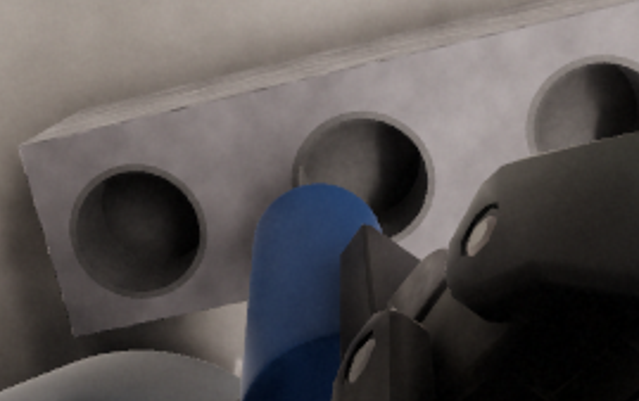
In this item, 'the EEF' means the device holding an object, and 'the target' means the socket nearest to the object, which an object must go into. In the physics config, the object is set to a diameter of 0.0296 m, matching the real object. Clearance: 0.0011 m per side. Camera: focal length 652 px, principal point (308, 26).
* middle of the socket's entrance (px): (362, 181)
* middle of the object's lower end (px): (317, 244)
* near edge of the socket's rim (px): (364, 118)
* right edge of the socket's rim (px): (428, 183)
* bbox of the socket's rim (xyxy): [298, 118, 427, 243]
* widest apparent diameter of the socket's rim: 129 px
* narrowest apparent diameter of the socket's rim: 124 px
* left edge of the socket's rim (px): (298, 179)
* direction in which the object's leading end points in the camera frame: [-0.05, -0.10, 0.99]
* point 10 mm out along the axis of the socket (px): (364, 196)
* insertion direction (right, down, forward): [0.05, -0.10, 0.99]
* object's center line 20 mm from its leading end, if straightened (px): (313, 288)
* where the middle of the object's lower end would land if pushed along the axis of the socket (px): (319, 222)
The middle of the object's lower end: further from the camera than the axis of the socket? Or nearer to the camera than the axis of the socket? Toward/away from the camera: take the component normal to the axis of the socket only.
further
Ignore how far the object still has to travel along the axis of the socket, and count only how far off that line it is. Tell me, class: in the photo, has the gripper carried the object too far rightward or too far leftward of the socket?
It has carried it too far leftward.
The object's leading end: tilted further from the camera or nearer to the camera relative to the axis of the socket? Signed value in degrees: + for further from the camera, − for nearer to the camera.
0
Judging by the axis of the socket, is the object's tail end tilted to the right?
yes
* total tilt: 6°
